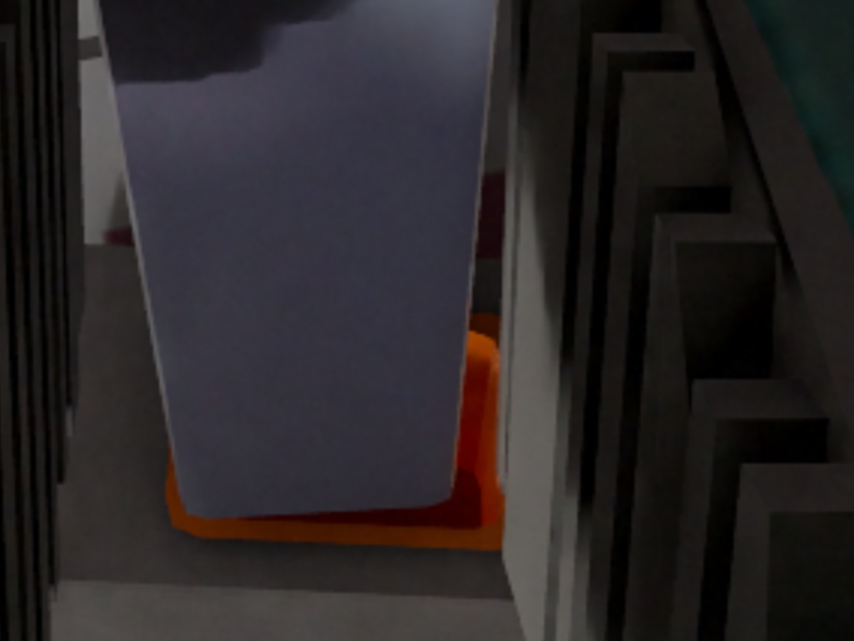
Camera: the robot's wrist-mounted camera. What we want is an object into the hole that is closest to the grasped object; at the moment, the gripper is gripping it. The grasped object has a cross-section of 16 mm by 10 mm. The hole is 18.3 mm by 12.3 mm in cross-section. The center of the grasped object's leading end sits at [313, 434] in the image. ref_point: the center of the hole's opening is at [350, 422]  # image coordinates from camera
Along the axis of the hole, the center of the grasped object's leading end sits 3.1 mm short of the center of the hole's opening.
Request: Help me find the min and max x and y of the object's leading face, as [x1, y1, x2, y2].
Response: [175, 347, 457, 526]
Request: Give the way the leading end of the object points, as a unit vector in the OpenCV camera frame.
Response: [0.05, 0.60, 0.80]
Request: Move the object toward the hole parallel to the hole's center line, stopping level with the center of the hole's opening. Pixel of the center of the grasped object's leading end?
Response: [313, 454]
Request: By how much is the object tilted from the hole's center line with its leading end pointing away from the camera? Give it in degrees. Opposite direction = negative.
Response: 0
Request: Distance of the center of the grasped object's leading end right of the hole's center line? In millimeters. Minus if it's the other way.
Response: -2.2
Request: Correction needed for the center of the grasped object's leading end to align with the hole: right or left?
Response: right
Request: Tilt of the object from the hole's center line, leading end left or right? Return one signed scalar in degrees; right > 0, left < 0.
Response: +1
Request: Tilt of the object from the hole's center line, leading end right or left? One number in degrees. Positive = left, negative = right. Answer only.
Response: -1
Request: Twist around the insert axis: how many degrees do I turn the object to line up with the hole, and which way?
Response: 5°, clockwise
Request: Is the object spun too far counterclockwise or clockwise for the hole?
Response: Counterclockwise
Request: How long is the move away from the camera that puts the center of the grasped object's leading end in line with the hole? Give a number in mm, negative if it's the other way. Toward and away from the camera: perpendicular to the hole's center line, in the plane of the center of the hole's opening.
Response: +2.0
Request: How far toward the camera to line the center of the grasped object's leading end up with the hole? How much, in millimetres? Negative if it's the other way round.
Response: -2.0
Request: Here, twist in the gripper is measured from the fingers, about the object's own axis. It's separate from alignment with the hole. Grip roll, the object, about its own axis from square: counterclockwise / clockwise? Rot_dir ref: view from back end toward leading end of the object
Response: counterclockwise
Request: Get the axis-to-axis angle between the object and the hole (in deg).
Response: 1°
